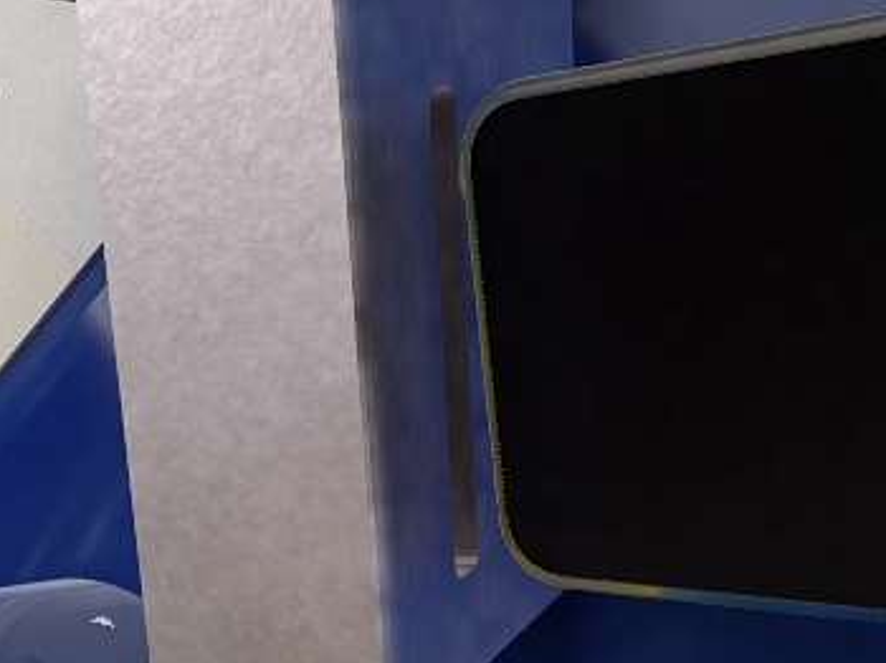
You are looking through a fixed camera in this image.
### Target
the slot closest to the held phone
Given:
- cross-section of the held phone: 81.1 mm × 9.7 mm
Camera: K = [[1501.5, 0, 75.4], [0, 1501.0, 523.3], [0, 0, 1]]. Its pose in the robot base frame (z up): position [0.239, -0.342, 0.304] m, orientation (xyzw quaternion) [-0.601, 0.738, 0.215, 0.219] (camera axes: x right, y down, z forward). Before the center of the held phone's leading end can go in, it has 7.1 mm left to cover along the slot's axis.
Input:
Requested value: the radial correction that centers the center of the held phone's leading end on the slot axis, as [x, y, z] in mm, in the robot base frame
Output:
[0.6, -0.1, -2.2]
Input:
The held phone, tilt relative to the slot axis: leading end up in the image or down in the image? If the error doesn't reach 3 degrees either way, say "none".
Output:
none
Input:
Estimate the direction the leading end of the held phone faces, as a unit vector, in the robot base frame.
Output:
[0.23, 0.94, -0.25]
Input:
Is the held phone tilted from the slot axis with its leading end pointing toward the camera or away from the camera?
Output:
away
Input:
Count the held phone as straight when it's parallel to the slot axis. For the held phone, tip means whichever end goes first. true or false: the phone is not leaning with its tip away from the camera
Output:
false
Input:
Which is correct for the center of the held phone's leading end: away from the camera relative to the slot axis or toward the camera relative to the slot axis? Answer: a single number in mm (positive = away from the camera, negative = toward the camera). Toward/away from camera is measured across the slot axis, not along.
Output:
-2.2
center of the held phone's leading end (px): [491, 342]
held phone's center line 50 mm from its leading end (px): [799, 332]
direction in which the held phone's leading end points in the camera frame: [-0.64, -0.07, 0.76]
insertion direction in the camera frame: [-0.81, -0.05, 0.58]
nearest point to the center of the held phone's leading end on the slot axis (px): [496, 339]
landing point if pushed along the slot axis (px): [450, 342]
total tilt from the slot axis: 14 degrees
